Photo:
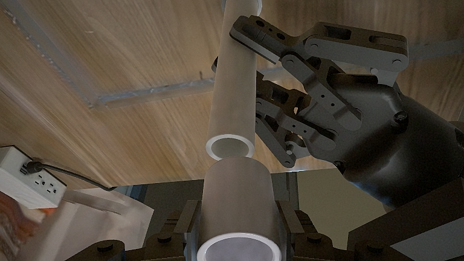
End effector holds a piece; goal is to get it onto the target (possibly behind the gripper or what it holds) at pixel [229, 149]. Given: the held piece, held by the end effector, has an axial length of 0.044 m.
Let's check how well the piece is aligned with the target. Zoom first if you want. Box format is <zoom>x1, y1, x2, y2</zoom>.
<zoom>140, 81, 320, 261</zoom>
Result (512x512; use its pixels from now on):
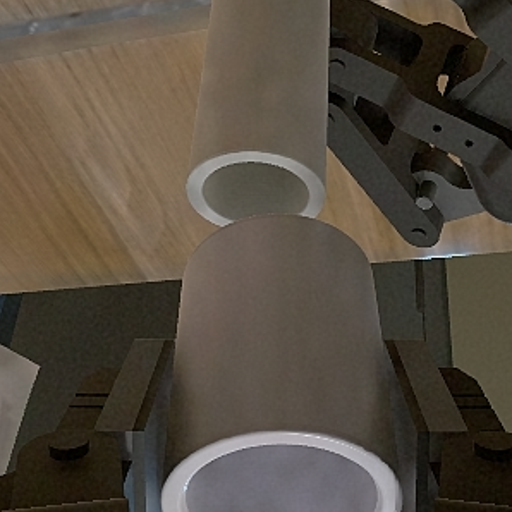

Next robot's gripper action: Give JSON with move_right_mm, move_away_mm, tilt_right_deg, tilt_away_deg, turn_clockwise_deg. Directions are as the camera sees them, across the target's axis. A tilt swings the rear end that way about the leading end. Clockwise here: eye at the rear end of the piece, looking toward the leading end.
{"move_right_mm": -5.3, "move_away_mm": 0.3, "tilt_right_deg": -3, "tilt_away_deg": 15, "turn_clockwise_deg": 0}
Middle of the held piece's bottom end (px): (277, 284)
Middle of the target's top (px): (255, 196)
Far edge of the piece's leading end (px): (273, 349)
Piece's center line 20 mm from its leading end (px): (279, 373)
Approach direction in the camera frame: [0.06, -0.78, 0.63]
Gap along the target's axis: 19.1 mm
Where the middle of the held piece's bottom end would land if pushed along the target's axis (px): (283, 197)
